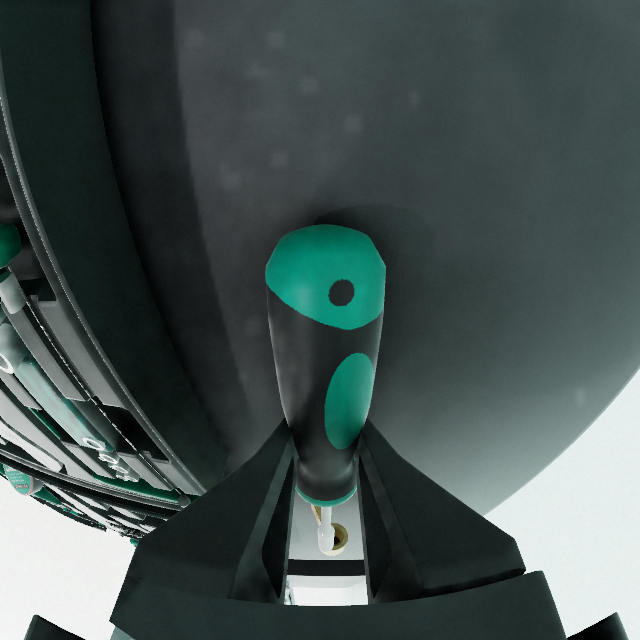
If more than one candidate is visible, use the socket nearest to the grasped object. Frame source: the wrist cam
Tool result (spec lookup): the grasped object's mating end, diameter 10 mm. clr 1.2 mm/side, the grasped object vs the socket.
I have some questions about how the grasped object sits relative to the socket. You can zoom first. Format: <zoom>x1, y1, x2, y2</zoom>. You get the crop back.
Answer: <zoom>280, 490, 380, 590</zoom>
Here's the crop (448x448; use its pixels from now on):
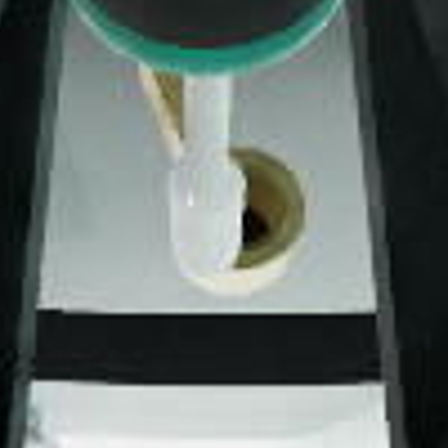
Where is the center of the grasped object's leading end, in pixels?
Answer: (206, 247)
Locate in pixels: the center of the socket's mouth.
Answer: (237, 208)
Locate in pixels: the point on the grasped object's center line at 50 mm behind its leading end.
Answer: (207, 140)
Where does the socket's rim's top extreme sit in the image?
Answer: (236, 171)
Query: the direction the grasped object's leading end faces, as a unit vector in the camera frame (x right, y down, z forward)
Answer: [0.01, 0.82, 0.57]
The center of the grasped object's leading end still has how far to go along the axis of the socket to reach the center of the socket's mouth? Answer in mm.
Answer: Can't tell exactly from nearly end-on: roughly 0 to 7 mm. A look from the side would help.
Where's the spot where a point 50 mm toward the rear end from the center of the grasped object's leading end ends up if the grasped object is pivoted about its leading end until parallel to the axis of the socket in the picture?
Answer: (207, 186)
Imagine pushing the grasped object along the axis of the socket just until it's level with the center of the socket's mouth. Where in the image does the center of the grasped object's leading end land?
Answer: (205, 250)
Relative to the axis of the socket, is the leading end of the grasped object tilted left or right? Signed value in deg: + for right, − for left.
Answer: 0
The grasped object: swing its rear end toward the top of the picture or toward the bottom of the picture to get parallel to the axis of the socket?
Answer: down
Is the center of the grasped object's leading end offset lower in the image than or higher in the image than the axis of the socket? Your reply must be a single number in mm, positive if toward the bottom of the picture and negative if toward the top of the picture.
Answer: 7.0
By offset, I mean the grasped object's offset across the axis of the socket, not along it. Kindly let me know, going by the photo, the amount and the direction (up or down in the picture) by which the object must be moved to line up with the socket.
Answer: Up, 7.0 mm
